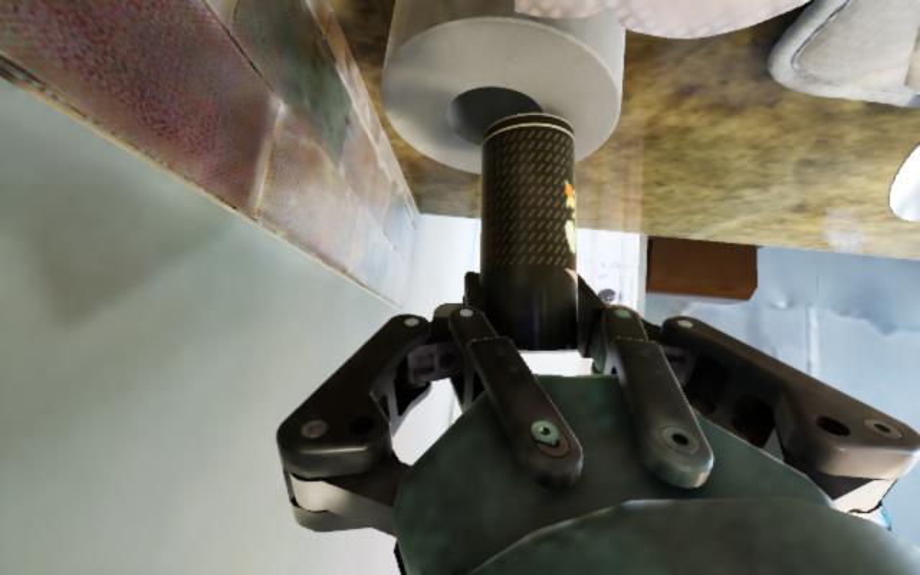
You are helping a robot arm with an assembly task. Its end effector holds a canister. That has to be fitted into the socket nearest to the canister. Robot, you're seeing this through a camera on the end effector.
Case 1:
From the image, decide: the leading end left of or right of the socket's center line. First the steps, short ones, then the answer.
Leading end at [526, 138], socket at [495, 121]
Gap along the axis ≈ 2.9 mm
Pushed straight in, it lands at [527, 132]
Its miss has a component of 32.8 px right
Scale that way ≈ 2.33 px/mm
Offset = 32.8 / 2.33 = 14.1 mm
So: Right
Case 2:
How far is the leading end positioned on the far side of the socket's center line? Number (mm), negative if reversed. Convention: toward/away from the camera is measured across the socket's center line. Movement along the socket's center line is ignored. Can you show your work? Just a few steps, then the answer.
Leading end at [526, 138], socket at [495, 121]
Gap along the axis ≈ 2.9 mm
Pushed straight in, it lands at [527, 132]
Its miss has a component of 8.2 px farther from the camera
Scale that way ≈ 1.42 px/mm
Offset = 8.2 / 1.42 = 5.8 mm
So: 5.8
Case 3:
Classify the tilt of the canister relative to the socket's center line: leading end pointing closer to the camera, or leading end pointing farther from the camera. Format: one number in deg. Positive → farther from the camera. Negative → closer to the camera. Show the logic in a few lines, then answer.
If it were straight, the canister would be seen about 57° from end-on
It's seen about 62° from end-on
Its rear end leans 62 - 57 = 5° farther from the camera, so its leading end points closer to the camera
So: -5
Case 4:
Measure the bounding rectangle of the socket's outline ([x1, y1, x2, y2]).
[447, 86, 545, 148]
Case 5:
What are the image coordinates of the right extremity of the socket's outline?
[545, 125]
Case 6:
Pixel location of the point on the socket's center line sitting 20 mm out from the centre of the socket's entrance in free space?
[490, 164]
